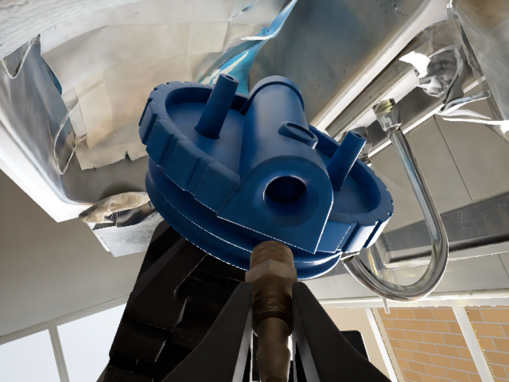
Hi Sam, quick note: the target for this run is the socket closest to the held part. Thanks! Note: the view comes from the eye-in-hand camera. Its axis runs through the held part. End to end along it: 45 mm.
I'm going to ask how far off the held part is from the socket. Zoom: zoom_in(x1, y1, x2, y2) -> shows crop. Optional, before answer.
zoom_in(110, 100, 370, 360)
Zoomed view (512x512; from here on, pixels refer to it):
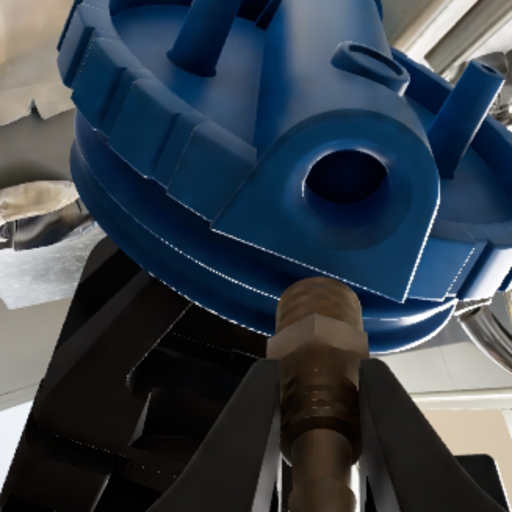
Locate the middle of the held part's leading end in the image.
(318, 309)
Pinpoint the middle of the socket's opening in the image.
(348, 196)
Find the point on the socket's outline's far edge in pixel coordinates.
(351, 245)
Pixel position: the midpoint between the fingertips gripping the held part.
(319, 393)
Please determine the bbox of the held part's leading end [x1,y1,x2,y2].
[276, 274, 360, 342]
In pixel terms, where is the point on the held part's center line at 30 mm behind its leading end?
(321, 455)
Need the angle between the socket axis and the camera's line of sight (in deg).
28°
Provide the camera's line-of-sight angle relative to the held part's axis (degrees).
38°
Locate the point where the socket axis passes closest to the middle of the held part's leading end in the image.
(349, 207)
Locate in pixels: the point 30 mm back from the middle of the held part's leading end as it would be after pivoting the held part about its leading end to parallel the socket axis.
(324, 450)
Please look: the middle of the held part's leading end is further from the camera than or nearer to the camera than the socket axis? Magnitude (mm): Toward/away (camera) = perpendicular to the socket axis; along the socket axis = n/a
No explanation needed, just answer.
further, 18.0 mm
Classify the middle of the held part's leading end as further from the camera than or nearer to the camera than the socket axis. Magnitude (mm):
further, 18.0 mm
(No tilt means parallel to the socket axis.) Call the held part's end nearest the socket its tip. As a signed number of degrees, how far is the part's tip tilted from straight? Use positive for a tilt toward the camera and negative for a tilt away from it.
+2°
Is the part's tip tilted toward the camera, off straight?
Yes.
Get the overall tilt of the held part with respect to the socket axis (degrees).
2°
